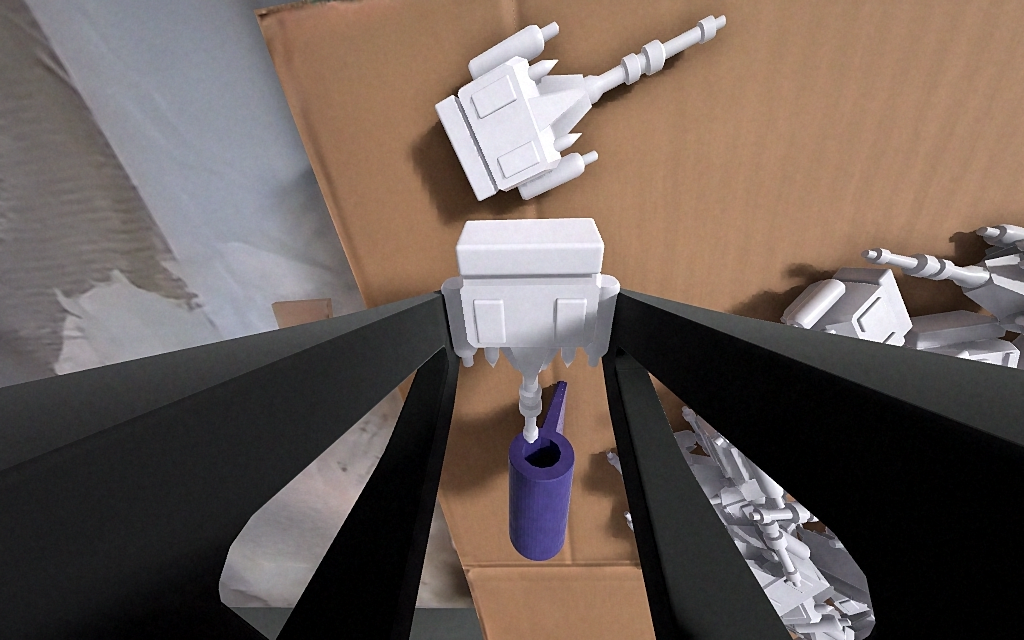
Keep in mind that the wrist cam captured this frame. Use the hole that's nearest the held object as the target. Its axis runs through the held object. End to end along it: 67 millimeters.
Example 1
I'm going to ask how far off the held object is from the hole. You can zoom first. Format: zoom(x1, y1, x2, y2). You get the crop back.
zoom(460, 370, 600, 510)
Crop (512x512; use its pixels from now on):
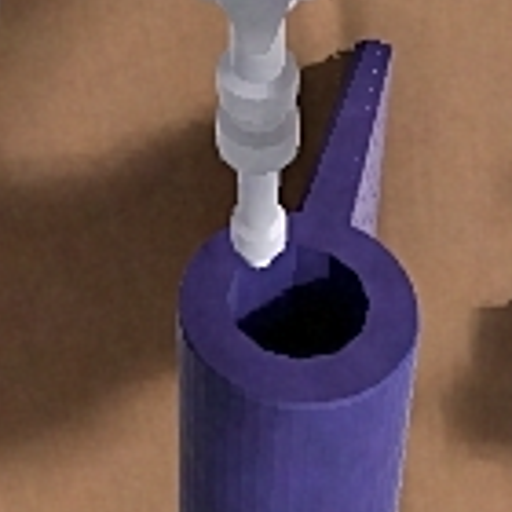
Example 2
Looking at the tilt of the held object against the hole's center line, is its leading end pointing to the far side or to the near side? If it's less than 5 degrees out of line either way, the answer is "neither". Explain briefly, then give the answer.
If it were straight, the held object would be seen about 43° from end-on
It's seen about 34° from end-on
Its rear end leans 43 - 34 = 9° to the near side, so its leading end points to the far side
Answer: Far side
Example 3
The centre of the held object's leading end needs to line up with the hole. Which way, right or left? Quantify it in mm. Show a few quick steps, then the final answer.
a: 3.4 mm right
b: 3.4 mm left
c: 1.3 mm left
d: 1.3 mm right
Leading end at [258, 255], hole at [298, 299]
Gap along the axis ≈ 4.3 mm
Pushed straight in, it lands at [257, 293]
Its miss has a component of 40.8 px left
Scale that way ≈ 12.09 px/mm
Offset = 40.8 / 12.09 = 3.4 mm
Answer: a
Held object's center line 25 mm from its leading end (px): [257, 43]
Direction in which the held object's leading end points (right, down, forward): [0.04, 0.80, 0.60]
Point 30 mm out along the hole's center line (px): [315, 1]
